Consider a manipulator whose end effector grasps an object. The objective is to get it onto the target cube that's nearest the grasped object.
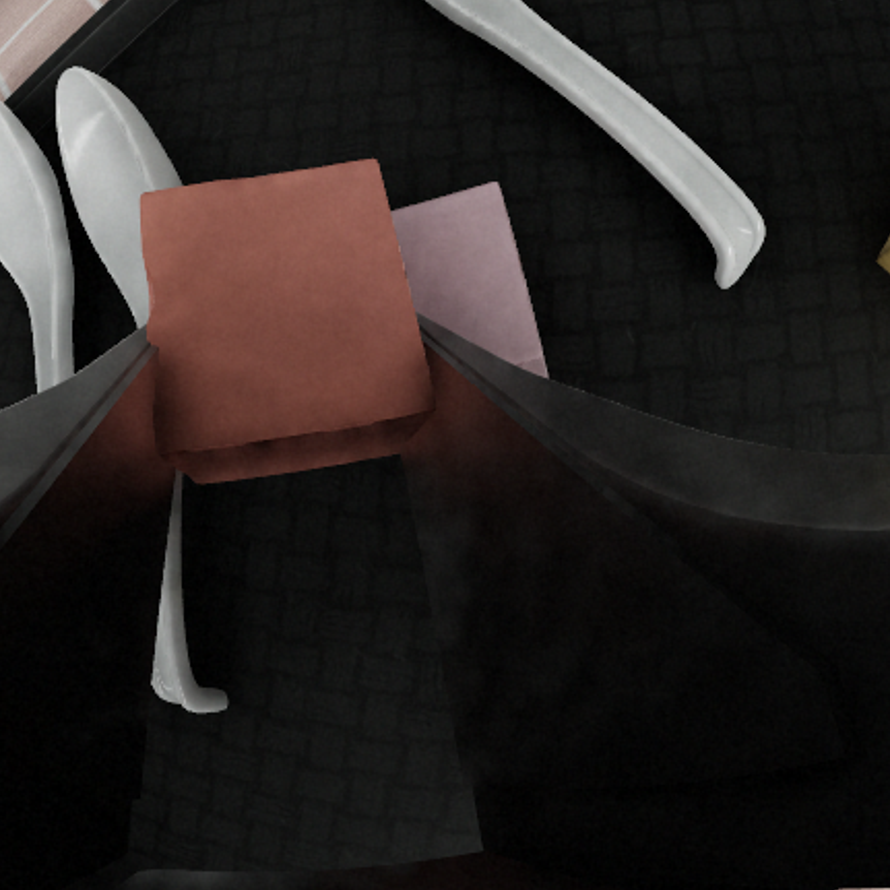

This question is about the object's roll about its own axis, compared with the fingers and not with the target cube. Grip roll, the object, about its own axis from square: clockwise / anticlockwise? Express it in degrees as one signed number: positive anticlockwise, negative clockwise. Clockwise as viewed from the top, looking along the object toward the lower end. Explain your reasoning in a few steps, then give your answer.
Across its lower end, its midline runs from [184, 378] to [384, 347]
Square in the fingers, that would run from [183, 366] to [386, 359]
So it's rolled about 7° anticlockwise
=> 7

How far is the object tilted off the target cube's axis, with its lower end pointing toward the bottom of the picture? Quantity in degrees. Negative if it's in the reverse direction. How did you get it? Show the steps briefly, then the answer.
Lower end at [284, 364]
30 mm back along its center line: [276, 299]
If it were straight, that would be at [196, 323]
The difference has a component of 21.5 px toward the top of the picture
At about 7.53 px/mm, that's 21.5 / 7.53 = 2.9 mm
Its top leans asin(2.9 / 30) = 6° that way, so its lower end points toward the bottom of the picture
=> 6

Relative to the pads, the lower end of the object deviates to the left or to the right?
Right

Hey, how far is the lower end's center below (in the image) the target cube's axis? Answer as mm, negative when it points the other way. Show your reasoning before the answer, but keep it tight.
Lower end at [284, 364], target cube at [423, 291]
Gap along the axis ≈ 8.8 mm
Pushed straight on, it lands at [303, 372]
Its miss has a component of 69.1 px toward the bottom of the picture
Scale that way ≈ 5.54 px/mm
Offset = 69.1 / 5.54 = 12.5 mm
=> 12.5

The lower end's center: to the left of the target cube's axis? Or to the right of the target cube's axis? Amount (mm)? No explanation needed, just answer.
Left, 22.2 mm

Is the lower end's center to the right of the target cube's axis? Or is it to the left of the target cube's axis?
Left

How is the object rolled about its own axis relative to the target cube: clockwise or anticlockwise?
Anticlockwise
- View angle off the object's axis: 16°
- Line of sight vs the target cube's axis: 19°
